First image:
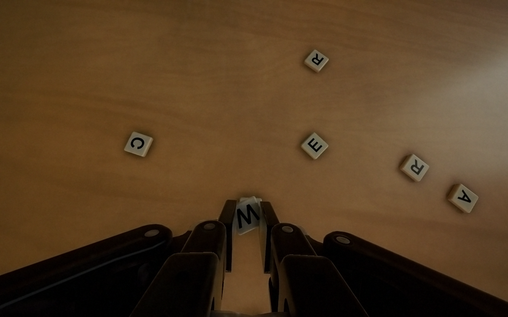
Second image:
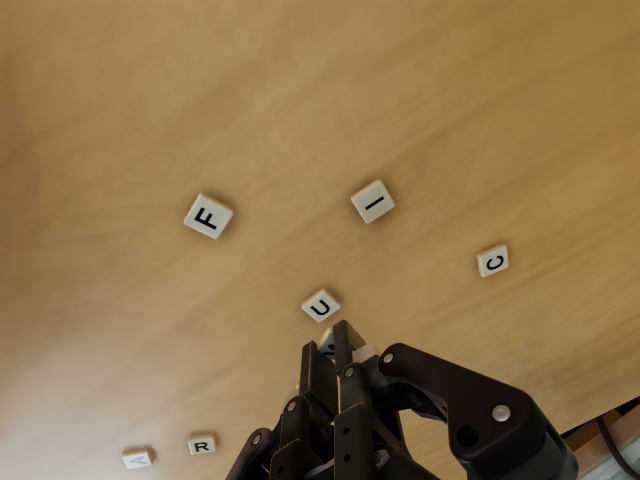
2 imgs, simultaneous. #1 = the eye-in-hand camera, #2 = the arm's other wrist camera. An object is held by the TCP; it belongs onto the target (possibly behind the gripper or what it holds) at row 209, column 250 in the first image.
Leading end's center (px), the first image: [246, 214]
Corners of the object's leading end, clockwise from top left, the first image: [228, 206], [254, 195], [265, 222], [239, 234]
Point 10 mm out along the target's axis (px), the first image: [250, 210]
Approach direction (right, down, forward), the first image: [-0.03, 0.20, 0.98]
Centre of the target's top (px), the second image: [321, 307]
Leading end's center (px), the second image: [335, 342]
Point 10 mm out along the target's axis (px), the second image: [324, 318]
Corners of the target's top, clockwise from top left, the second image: [300, 308], [324, 290], [342, 307], [318, 324]
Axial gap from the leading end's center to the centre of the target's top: 31 mm
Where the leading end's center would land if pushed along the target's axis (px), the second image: [324, 305]
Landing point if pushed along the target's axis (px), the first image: [247, 209]

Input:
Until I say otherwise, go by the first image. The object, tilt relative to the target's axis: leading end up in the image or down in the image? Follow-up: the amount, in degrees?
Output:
Down, 1°

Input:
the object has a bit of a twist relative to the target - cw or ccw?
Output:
ccw

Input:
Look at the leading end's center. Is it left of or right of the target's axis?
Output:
Left

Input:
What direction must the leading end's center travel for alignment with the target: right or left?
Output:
Right

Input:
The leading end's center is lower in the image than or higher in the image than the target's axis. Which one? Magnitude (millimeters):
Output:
0 mm

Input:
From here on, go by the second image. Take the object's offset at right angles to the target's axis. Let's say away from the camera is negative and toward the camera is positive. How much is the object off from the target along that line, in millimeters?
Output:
+1 mm
